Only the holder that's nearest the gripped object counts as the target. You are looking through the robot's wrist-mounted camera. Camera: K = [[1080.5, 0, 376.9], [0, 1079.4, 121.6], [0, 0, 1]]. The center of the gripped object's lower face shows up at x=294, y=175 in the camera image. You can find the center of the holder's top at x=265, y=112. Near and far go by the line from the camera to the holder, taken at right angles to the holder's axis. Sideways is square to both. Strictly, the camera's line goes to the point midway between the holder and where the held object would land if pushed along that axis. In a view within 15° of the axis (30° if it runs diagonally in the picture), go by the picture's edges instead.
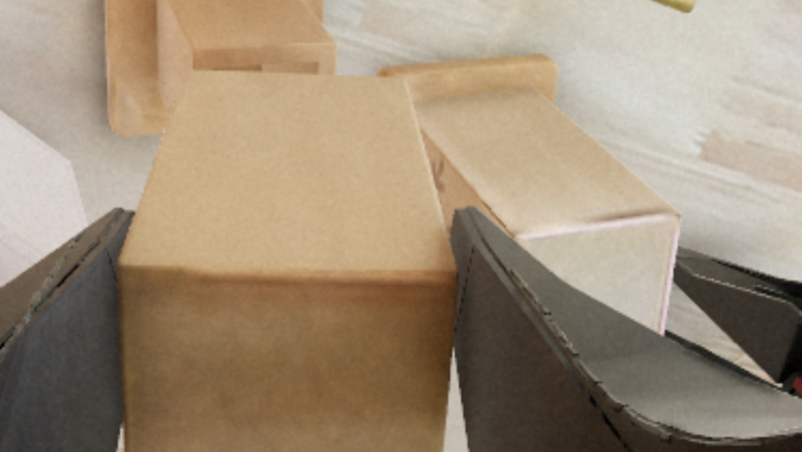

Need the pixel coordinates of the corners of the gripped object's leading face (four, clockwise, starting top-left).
x=184, y=68, x=407, y=75, x=395, y=273, x=186, y=270
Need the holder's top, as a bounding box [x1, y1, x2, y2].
[191, 40, 339, 183]
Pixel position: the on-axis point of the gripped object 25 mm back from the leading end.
x=292, y=232
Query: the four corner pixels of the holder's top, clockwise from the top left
x=191, y=48, x=339, y=40, x=332, y=170, x=192, y=183
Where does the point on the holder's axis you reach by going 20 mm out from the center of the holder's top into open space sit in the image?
x=288, y=151
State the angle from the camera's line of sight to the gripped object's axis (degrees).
23°
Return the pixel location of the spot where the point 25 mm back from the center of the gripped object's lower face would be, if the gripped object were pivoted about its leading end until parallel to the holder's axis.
x=329, y=238
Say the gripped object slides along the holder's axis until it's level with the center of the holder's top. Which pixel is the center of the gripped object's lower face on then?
x=264, y=124
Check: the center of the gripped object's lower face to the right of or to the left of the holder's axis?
left
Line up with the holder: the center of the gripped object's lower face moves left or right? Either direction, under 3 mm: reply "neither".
neither
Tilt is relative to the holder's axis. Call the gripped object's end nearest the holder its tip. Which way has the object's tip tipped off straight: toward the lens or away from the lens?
Away from the lens, by 11°.
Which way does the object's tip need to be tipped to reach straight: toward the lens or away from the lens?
Toward the lens, by 11°.
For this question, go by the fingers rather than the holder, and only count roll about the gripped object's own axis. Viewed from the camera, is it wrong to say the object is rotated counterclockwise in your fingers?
Yes
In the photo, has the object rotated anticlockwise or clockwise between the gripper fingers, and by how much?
It has rotated 2° clockwise between the fingers.
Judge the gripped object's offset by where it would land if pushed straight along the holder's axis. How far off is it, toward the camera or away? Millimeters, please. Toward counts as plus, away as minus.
-2.4 mm
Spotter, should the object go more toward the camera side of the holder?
Yes
